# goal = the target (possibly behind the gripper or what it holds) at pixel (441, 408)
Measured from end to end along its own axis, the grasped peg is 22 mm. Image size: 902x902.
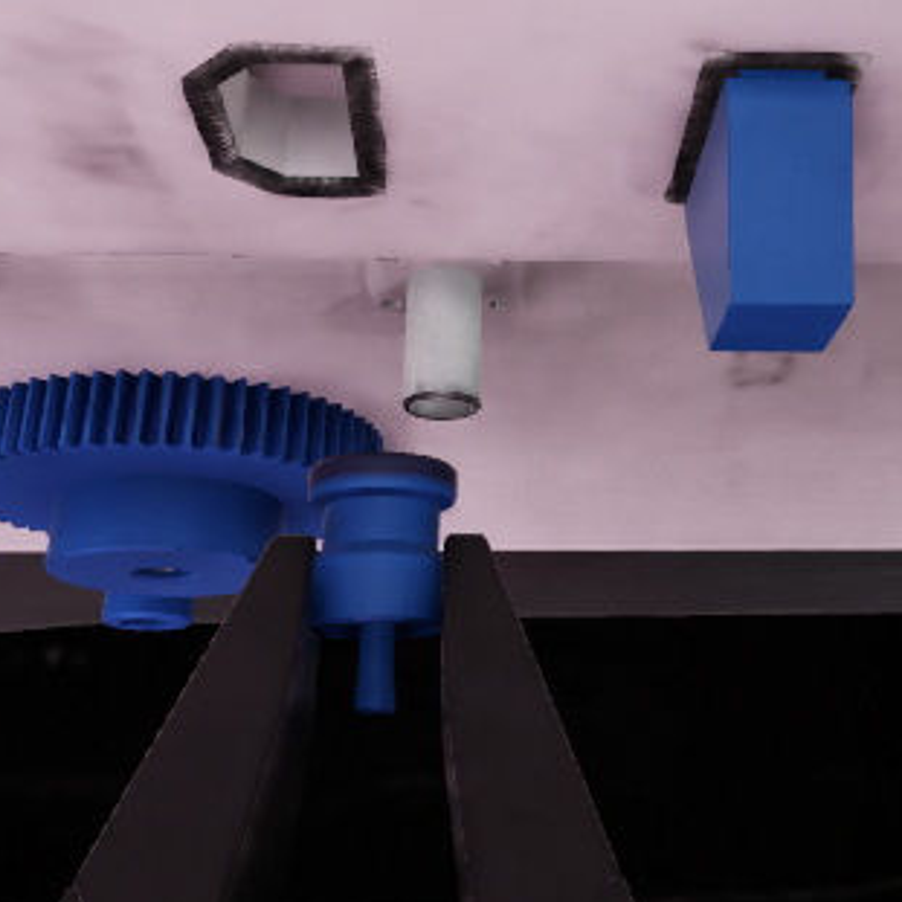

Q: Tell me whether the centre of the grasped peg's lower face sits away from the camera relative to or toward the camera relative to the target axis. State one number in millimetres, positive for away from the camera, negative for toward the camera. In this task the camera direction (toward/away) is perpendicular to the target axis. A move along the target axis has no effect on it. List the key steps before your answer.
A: Leading end at (383, 469), target at (441, 408)
Gap along the axis ≈ 9.2 mm
Pushed straight on, it lands at (388, 379)
Its miss has a component of 27.9 px toward the camera
Scale that way ≈ 3.21 px/mm
Offset = 27.9 / 3.21 = 8.7 mm
Answer: -8.7
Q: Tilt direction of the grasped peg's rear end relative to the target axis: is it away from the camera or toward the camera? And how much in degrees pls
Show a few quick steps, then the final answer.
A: If it were straight, the grasped peg would be seen about 74° from end-on
It's seen about 76° from end-on
Its rear end leans 76 - 74 = 2° away from the camera, so its leading end points toward the camera
Answer: away, 2°
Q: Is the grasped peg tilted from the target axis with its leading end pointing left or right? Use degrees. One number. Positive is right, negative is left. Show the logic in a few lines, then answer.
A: Leading end at (383, 469)
20 mm back along its center line: (375, 687)
If it were straight, that would be at (373, 686)
The difference has a component of 1.3 px right
At about 11.14 px/mm, that's 1.3 / 11.14 = 0.1 mm
Its rear end leans asin(0.1 / 20) = 0° that way
Answer: 0
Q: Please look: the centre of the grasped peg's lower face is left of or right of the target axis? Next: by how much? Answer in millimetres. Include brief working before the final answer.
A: Leading end at (383, 469), target at (441, 408)
Gap along the axis ≈ 9.2 mm
Pushed straight on, it lands at (388, 379)
Its miss has a component of 54.6 px left
Scale that way ≈ 9.68 px/mm
Offset = 54.6 / 9.68 = 5.6 mm
Answer: left, 5.6 mm
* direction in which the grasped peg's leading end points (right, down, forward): [-0.02, -0.90, 0.43]
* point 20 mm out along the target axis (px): (436, 601)
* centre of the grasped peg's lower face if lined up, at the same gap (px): (439, 493)
